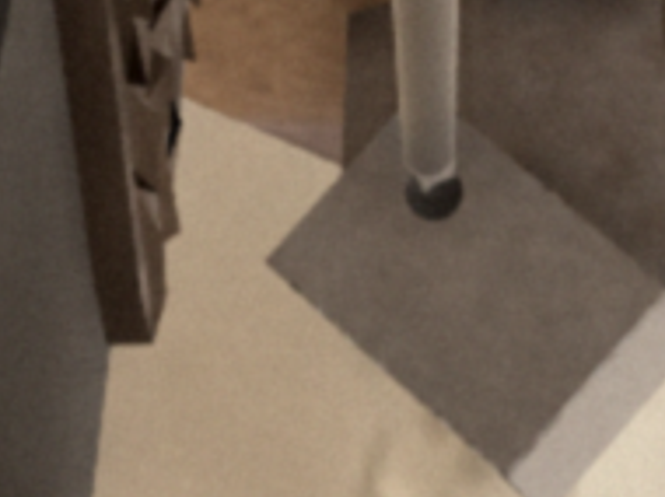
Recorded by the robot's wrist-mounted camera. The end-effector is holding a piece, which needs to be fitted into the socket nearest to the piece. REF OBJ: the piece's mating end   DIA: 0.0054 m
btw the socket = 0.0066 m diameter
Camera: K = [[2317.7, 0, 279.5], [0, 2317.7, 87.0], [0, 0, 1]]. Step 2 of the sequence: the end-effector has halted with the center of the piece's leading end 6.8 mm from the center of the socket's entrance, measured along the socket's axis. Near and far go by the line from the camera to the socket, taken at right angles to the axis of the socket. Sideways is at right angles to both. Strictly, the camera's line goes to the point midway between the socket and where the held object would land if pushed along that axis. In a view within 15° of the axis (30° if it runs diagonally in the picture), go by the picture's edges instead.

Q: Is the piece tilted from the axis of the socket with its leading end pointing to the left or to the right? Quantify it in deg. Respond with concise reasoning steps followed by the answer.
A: Leading end at x=429, y=181
50 mm back along its center line: x=427, y=49
If it were straight, that would be at x=351, y=54
The difference has a component of 67.0 px to the right
At about 11.28 px/mm, that's 67.0 / 11.28 = 5.9 mm
Its back end leans asin(5.9 / 50) = 7° that way, so its leading end points to the left
=> left, 7 degrees
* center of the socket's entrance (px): x=434, y=192
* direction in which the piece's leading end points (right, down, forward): [0.07, 0.27, 0.96]
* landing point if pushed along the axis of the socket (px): x=437, y=195
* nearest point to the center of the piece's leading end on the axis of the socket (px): x=425, y=178
